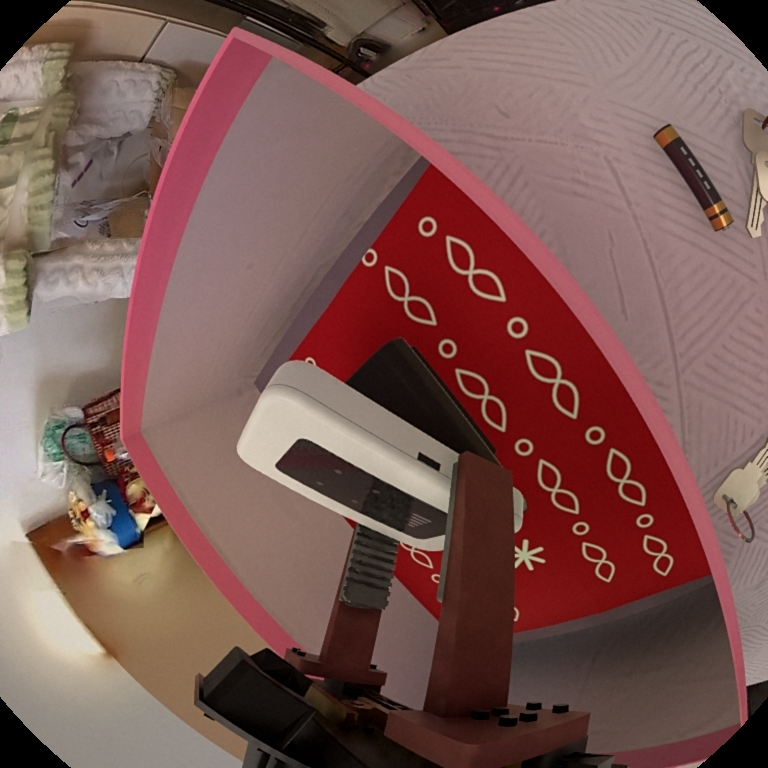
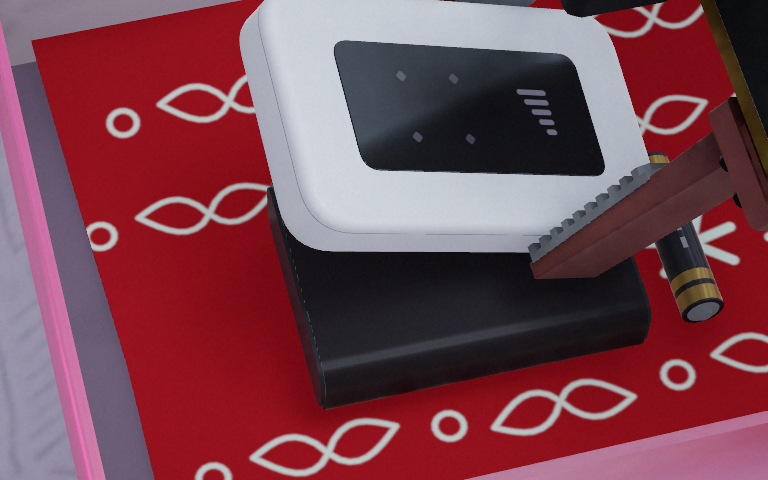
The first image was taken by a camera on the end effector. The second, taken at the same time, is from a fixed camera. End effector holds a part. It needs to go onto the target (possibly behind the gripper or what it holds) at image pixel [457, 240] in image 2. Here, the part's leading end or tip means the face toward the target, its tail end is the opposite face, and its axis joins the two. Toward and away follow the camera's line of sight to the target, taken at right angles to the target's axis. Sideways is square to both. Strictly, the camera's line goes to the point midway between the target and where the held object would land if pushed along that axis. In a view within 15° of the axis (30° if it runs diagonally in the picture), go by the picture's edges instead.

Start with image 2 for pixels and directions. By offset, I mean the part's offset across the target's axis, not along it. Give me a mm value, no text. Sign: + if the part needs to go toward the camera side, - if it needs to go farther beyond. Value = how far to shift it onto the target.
10.2

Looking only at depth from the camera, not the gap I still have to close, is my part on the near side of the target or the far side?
It's on the far side.

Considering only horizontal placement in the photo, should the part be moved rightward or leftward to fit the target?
It should be moved rightward.

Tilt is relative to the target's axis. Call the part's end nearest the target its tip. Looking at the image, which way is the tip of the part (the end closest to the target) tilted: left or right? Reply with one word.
left

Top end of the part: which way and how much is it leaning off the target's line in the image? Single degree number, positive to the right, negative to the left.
28°

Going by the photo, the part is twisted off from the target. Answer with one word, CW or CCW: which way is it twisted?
CCW

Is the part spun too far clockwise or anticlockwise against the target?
anticlockwise

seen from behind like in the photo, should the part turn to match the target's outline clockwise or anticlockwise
clockwise
